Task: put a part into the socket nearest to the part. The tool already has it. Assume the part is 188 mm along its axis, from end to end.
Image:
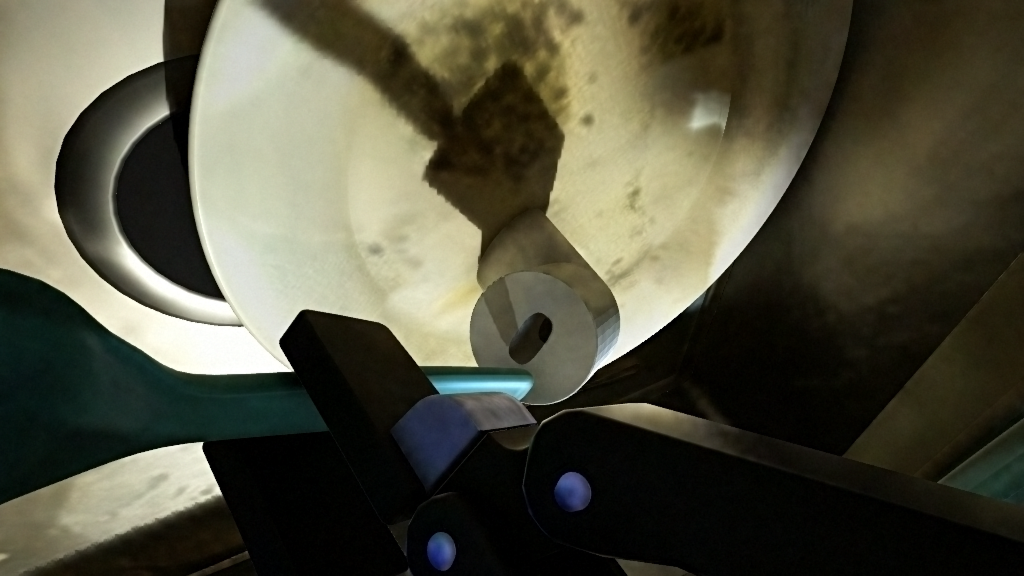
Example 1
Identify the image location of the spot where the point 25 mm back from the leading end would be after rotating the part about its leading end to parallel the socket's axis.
(494, 412)
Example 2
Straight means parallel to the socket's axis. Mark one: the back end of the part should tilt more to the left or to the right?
right
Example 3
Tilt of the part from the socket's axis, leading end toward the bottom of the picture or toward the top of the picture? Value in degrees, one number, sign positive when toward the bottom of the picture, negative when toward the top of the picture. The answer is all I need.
15
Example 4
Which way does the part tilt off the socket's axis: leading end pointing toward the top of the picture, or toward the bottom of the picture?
Down
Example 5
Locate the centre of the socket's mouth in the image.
(529, 338)
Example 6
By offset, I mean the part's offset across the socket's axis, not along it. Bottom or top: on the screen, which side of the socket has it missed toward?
bottom
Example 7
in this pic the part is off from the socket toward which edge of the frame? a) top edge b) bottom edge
b
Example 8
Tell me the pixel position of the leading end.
(525, 387)
